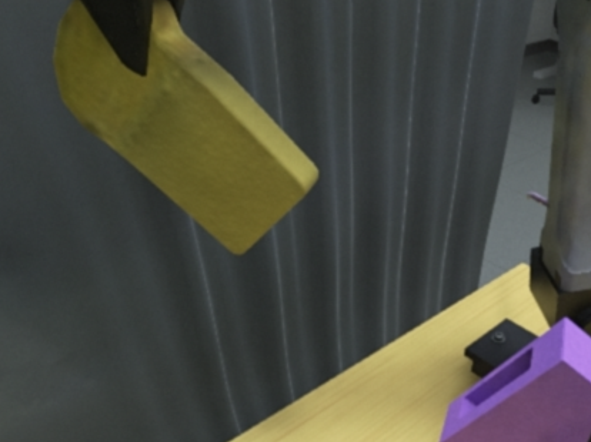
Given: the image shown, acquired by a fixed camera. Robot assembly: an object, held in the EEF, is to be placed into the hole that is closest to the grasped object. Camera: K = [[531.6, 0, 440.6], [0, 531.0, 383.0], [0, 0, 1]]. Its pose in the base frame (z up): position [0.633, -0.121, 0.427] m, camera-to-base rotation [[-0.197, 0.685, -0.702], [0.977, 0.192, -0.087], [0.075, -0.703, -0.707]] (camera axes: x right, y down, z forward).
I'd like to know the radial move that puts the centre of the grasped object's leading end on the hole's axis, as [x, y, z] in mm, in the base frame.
[-1.1, -3.9, -6.0]

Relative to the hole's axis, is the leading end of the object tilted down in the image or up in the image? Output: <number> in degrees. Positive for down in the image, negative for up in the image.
+8

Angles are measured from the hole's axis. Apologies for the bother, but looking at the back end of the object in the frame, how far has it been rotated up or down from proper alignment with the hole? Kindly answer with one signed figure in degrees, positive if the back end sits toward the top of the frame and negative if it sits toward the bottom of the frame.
+8°

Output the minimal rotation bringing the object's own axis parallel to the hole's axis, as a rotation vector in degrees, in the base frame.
[12, -1, -1]

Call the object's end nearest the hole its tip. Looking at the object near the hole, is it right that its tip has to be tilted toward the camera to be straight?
Yes

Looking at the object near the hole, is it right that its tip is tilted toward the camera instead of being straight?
No

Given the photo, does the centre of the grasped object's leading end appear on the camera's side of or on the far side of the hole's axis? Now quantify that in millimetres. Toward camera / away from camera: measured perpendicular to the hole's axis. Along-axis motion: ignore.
Unclear from this view: somewhere between 8.0 mm to the camera's side and 4.0 mm to the far side. A closer look or another angle would help.

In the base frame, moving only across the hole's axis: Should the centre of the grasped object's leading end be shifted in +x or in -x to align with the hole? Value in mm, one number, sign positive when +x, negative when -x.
-1.1

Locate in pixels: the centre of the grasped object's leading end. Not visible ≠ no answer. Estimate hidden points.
(278,218)

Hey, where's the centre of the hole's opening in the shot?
(494,384)

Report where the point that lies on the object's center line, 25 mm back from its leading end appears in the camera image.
(247,187)

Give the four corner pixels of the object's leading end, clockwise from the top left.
(255,238), (321,176), (306,194), (239,257)

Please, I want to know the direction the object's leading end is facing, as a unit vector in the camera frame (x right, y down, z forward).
[0.65, 0.62, 0.45]

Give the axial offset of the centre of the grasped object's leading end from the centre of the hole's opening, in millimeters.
190.9

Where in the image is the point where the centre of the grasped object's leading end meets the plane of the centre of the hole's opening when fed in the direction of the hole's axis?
(500,380)
